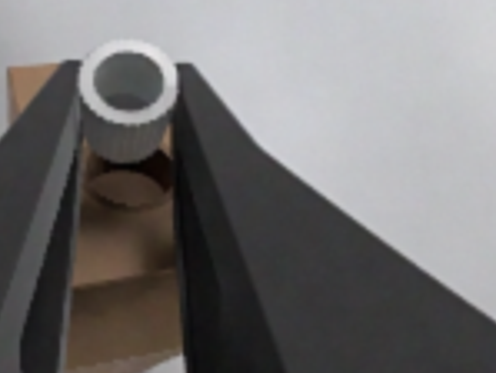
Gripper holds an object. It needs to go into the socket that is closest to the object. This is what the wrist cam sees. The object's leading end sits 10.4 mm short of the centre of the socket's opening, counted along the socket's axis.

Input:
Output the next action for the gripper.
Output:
Tilt the object's rear end 17 degrees further from the camera, pivoting on its leading end. Shift the object 2.2 mm to the right. Then push it straight in.
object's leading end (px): [123, 128]
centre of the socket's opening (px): [129, 170]
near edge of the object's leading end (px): [117, 165]
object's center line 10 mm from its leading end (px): [126, 100]
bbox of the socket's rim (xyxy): [84, 138, 174, 205]
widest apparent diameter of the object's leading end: 83 px
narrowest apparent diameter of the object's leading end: 72 px
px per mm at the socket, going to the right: 5.5
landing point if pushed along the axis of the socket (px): [118, 167]
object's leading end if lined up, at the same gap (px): [135, 131]
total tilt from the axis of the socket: 17 degrees
